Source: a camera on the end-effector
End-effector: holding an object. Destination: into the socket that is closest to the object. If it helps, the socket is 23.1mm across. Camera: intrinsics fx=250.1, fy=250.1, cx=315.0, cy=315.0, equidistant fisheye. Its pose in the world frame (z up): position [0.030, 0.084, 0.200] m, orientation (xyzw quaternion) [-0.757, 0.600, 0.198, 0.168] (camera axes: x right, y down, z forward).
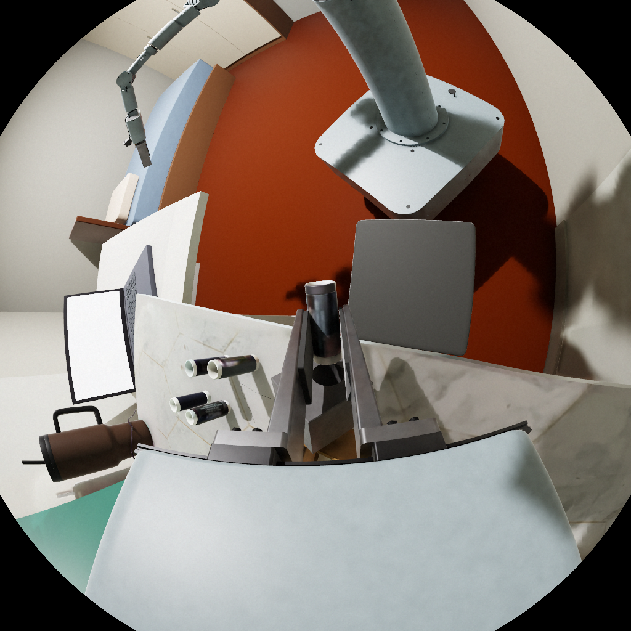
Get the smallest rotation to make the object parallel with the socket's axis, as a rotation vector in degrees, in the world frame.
[5, -12, -10]

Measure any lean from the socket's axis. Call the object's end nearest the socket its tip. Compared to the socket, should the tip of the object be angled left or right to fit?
Left.

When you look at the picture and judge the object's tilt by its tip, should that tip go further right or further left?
The tip should go further left.
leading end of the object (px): x=327, y=358
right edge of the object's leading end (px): x=341, y=357
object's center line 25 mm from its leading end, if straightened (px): x=326, y=328

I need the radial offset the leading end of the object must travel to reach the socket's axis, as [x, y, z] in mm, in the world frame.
[-1.2, -1.3, 2.0]
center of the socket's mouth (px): x=328, y=373
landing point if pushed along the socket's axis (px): x=328, y=371

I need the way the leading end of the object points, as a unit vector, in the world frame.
[-0.94, -0.17, -0.30]
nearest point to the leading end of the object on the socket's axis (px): x=327, y=361

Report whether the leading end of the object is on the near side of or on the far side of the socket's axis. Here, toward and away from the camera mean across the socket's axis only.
far side

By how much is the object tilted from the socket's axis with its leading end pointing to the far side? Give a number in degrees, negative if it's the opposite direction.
-16

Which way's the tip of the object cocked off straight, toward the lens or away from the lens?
Toward
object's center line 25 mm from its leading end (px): x=324, y=323
